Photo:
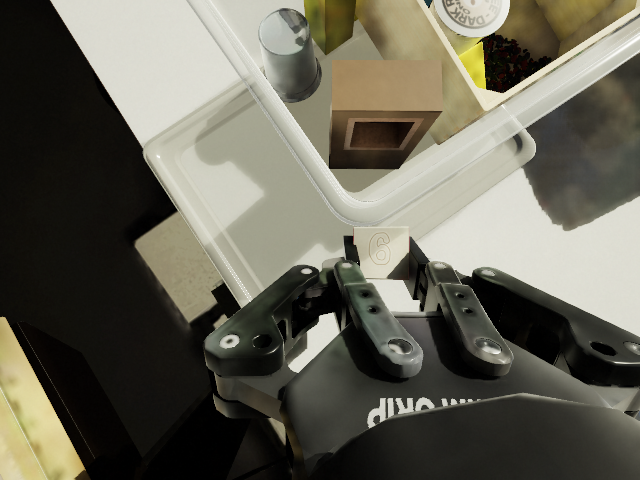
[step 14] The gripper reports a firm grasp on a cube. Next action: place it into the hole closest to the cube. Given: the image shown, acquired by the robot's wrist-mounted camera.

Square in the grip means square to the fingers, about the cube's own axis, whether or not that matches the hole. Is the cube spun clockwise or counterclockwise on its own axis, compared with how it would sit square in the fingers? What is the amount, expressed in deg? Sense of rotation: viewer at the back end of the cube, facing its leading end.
counterclockwise, 9°
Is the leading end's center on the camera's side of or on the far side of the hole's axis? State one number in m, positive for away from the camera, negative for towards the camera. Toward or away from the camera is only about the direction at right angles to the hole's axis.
0.0020
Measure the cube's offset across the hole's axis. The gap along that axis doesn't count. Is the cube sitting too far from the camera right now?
Yes
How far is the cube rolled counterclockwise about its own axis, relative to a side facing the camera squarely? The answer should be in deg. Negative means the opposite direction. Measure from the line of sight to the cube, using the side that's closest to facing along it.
-3
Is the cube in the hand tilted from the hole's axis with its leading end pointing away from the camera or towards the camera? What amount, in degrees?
towards, 1°
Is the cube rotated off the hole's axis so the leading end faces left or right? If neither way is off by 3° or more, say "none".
none
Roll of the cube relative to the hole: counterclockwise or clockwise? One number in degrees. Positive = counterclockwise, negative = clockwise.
9
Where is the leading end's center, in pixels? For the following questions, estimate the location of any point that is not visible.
(379, 229)
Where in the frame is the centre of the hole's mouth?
(378, 136)
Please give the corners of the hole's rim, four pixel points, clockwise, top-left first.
(354, 121), (415, 122), (398, 147), (349, 147)
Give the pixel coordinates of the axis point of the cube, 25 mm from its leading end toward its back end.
(379, 270)
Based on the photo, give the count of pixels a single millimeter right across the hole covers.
1.6
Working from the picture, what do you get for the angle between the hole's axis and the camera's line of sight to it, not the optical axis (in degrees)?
64°
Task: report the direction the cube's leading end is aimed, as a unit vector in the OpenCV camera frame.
[0.02, -1.00, 0.09]
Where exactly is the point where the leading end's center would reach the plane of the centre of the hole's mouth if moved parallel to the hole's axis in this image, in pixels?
(379, 137)
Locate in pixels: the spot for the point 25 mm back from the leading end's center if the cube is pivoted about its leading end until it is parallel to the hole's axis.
(379, 270)
